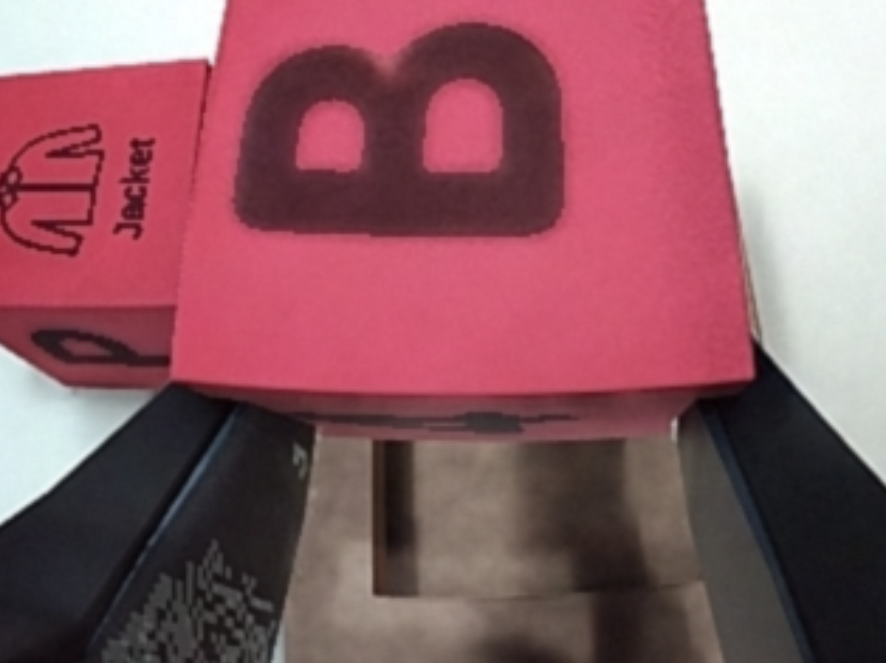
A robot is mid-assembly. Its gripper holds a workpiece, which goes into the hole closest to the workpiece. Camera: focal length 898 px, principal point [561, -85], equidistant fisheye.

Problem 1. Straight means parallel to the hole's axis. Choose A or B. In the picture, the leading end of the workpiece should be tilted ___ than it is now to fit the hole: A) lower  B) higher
A
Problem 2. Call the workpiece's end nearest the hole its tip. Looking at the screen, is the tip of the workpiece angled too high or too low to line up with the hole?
Too high
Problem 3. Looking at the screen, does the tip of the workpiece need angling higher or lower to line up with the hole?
Lower
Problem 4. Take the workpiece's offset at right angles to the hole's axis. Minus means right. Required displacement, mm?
-2.6 mm
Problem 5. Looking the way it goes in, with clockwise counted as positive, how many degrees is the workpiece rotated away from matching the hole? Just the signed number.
+2.1
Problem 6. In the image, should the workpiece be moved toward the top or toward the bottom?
Bottom
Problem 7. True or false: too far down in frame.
False
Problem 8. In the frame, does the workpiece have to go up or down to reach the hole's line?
It has to go down in the frame.
